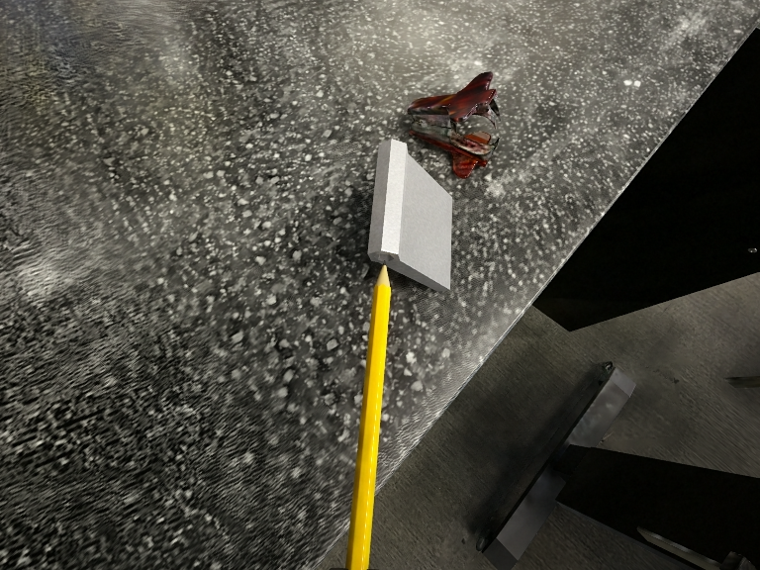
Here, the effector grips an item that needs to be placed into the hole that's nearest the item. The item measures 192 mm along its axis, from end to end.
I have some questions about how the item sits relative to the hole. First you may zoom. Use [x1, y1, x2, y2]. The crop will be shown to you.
[360, 230, 460, 330]
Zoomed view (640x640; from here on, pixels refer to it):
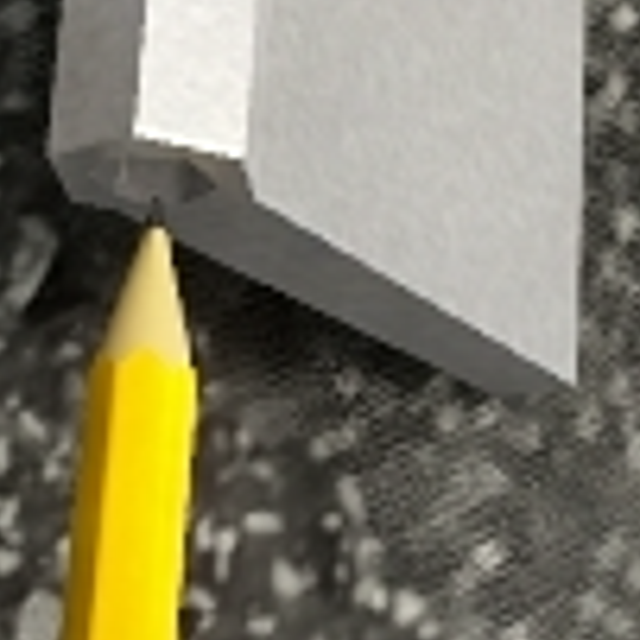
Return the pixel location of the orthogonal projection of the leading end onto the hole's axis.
x=153, y=186
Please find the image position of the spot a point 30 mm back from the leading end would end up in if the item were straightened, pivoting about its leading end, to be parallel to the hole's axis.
x=122, y=612
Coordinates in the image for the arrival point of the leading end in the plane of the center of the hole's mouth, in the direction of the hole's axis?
x=159, y=189
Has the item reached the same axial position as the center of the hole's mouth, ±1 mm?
Yes
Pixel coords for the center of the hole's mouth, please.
x=153, y=180
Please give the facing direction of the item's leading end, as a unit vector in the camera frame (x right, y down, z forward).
[0.09, -0.92, 0.39]
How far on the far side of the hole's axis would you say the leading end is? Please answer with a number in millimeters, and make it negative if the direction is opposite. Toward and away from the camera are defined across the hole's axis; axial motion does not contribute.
2
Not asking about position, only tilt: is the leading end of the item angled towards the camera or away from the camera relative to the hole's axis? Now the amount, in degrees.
Away, 5°
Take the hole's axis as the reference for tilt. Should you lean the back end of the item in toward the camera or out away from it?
away
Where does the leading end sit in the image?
x=158, y=196
